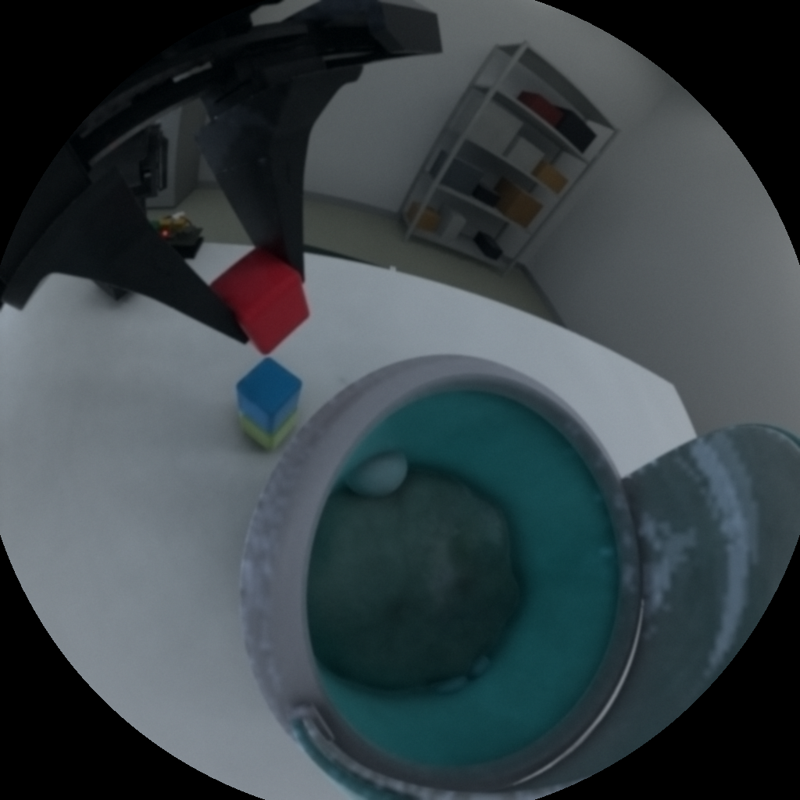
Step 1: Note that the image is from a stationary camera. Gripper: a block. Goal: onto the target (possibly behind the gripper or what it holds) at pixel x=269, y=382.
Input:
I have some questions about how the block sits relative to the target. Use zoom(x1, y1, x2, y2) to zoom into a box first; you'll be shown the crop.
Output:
zoom(140, 220, 380, 460)
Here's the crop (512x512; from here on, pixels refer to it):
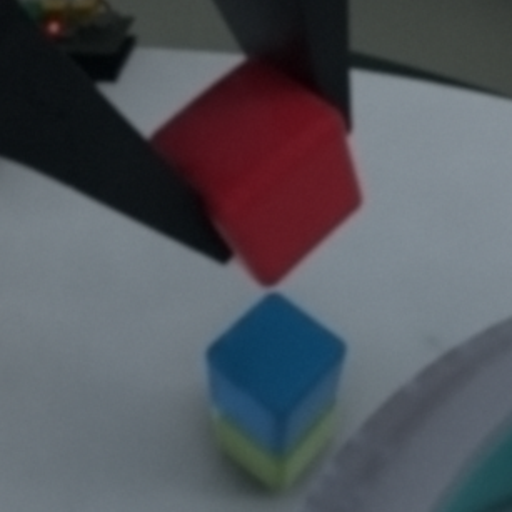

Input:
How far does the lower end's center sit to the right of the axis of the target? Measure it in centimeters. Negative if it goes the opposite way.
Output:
-0.21

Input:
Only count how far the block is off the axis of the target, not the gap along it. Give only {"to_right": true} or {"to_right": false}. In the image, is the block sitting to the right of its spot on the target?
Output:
{"to_right": false}

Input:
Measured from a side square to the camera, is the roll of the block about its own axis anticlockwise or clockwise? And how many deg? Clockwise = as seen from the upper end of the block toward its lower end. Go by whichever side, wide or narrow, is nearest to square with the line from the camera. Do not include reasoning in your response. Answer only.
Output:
17° anticlockwise

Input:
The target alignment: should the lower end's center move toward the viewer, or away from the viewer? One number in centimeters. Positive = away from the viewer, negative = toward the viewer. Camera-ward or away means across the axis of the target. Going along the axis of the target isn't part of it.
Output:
-0.45

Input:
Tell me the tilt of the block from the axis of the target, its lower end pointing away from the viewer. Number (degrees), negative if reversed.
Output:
12

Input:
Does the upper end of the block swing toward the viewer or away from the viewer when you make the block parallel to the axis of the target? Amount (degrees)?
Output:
12° away

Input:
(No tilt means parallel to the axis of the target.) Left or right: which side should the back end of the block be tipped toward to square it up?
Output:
Right

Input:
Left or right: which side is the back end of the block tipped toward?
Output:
Left

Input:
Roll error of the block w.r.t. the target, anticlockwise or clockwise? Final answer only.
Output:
clockwise

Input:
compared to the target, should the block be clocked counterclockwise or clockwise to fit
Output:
counterclockwise
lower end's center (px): [278, 212]
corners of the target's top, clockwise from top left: [202, 349], [274, 285], [349, 341], [281, 413]
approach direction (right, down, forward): [-0.40, 0.50, 0.77]
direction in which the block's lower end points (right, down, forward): [-0.11, 0.30, 0.95]
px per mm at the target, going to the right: 4.2
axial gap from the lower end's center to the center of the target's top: 3.82 cm
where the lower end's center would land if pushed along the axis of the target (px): [269, 328]
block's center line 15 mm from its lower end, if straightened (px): [285, 151]
